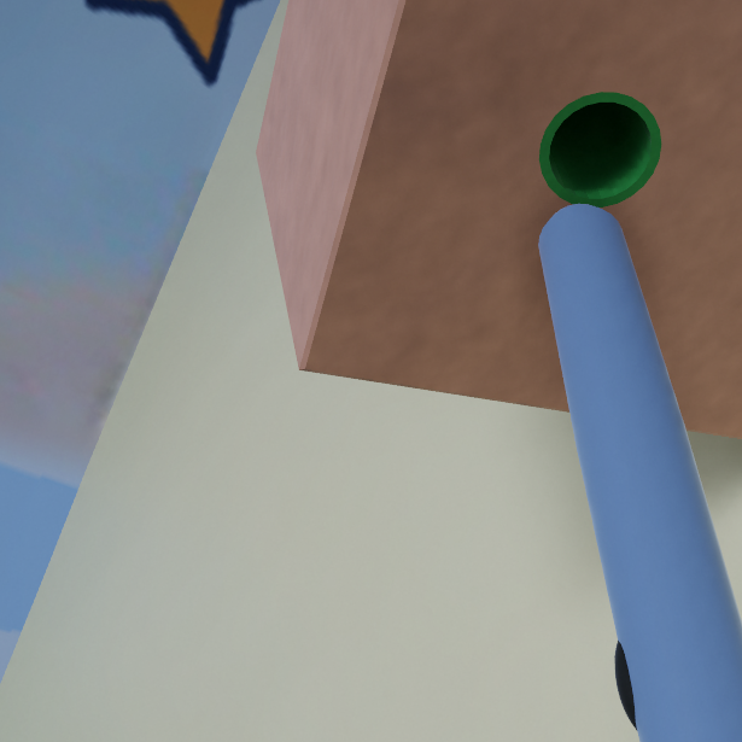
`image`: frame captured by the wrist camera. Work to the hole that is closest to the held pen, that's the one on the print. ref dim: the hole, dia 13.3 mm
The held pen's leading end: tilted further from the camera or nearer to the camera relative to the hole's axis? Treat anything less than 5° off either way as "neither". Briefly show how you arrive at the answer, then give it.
If it were straight, the held pen would be seen about 37° from end-on
It's seen about 38° from end-on
Its back end leans 38 - 37 = 1° further from the camera, so its leading end points nearer to the camera
Answer: neither

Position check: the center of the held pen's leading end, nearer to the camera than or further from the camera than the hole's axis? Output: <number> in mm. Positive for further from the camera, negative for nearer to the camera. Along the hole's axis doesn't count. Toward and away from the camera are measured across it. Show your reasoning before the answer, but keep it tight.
Leading end at (578, 231), hole at (600, 151)
Gap along the axis ≈ 18.7 mm
Pushed straight in, it lands at (542, 142)
Its miss has a component of 32.6 px nearer to the camera
Scale that way ≈ 7.15 px/mm
Offset = 32.6 / 7.15 = 4.6 mm
Answer: -4.6

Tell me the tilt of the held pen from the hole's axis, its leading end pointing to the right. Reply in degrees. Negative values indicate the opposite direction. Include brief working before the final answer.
Leading end at (578, 231)
50 mm back along its center line: (660, 557)
If it were straight, that would be at (700, 534)
The difference has a component of 45.7 px to the left
At about 10.2 px/mm, that's 45.7 / 10.2 = 4.5 mm
Its back end leans asin(4.5 / 50) = 5° that way, so its leading end points to the right
Answer: 5

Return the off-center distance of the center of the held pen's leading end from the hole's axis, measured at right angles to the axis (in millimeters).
7.8 mm
